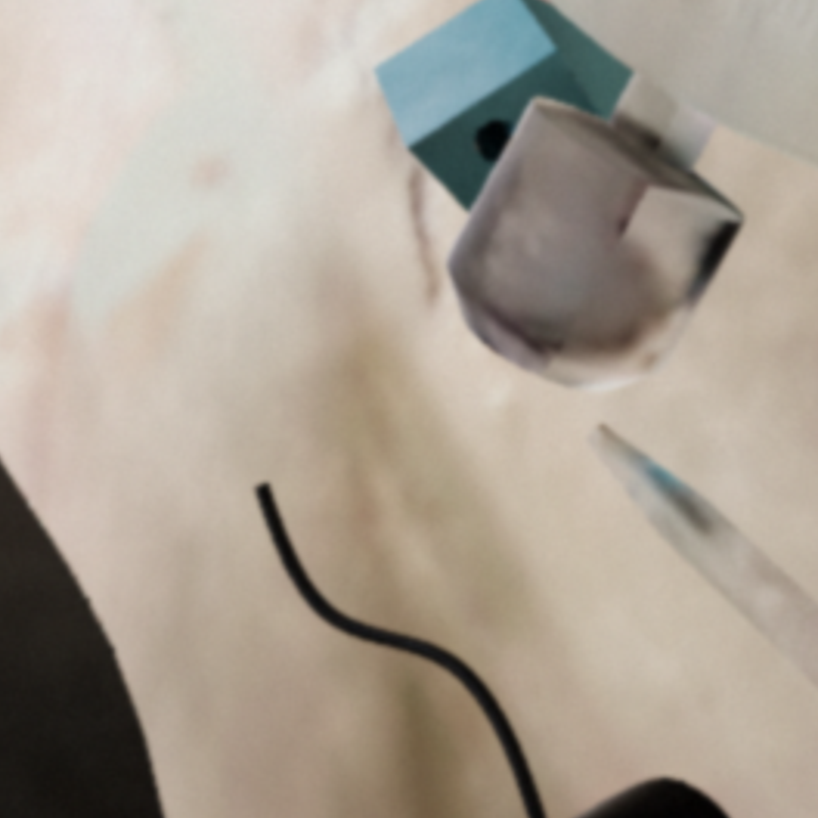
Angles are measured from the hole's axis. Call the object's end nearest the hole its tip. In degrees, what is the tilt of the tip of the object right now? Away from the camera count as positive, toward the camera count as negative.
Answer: -14°
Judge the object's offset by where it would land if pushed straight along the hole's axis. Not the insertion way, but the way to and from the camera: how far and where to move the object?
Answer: 6.1 mm closer to the camera
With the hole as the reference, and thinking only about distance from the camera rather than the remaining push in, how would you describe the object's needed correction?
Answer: Closer to the camera
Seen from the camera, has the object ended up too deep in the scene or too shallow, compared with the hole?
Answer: Too deep
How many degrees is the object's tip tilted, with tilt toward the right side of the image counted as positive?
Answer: -17°
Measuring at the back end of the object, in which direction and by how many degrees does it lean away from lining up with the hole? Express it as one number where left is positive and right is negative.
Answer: -17°
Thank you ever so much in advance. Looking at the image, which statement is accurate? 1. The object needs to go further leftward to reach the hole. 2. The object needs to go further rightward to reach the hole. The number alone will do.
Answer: 2
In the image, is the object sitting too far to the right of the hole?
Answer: No
